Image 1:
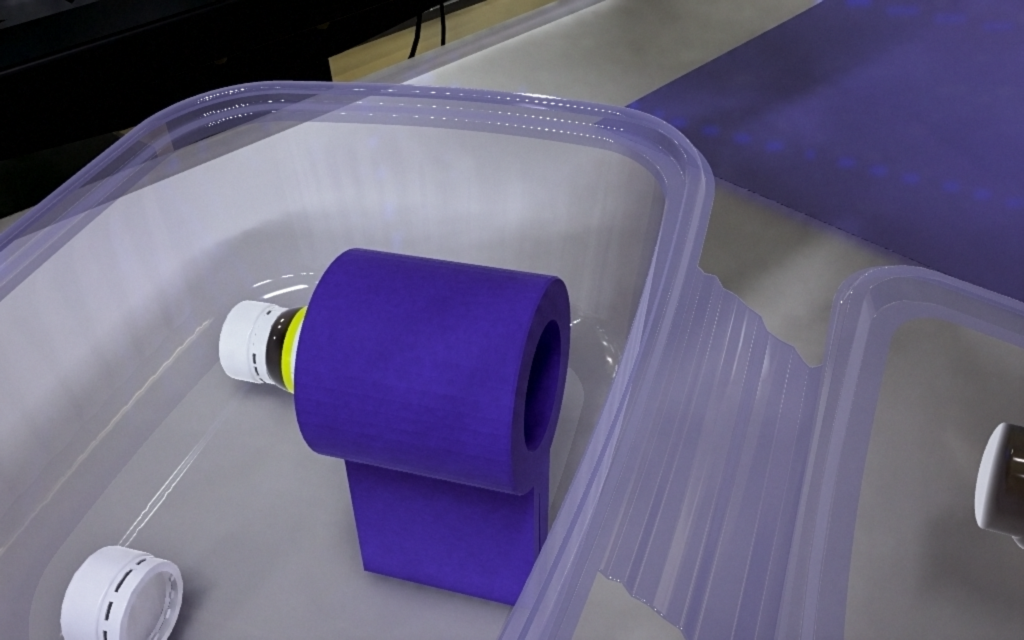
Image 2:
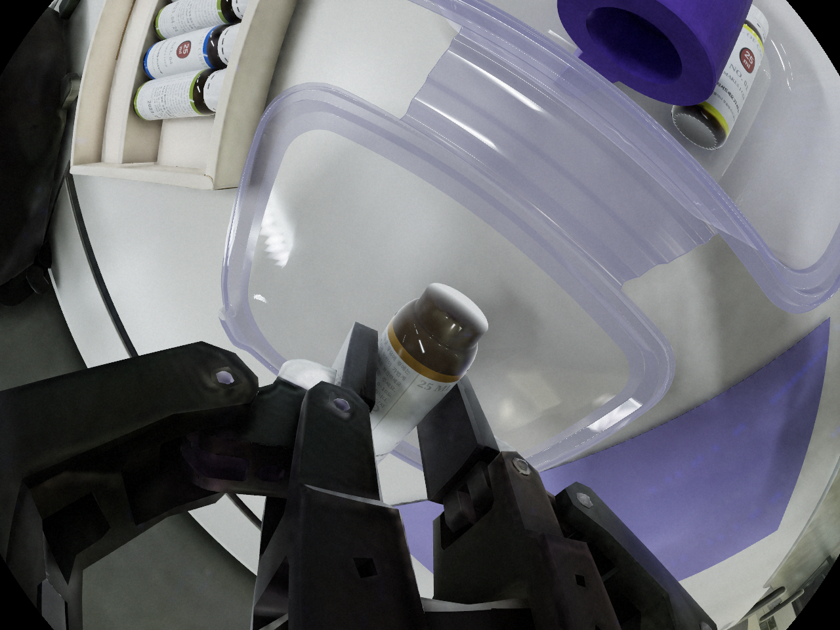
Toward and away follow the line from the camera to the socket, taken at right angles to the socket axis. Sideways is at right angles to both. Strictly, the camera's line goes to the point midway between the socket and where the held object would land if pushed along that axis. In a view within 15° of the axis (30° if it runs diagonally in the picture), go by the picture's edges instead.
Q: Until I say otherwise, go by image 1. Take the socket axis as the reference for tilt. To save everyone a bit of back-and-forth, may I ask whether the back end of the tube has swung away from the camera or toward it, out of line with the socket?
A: Away
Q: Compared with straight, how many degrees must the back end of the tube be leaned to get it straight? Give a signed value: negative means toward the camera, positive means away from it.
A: -3°
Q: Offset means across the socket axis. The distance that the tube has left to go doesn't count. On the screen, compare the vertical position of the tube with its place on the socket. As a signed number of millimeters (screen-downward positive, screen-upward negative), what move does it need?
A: -1.8 mm
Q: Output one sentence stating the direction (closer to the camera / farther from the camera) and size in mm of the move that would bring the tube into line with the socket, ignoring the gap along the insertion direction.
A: Move it 2.7 mm closer to the camera.
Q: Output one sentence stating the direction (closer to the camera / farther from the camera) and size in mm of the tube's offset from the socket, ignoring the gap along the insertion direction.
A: The tube is 2.7 mm farther from the camera.
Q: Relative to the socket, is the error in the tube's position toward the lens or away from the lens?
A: Away from the lens
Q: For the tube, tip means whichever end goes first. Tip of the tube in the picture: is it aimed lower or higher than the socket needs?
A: higher
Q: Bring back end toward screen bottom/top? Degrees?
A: Toward screen top, 4°
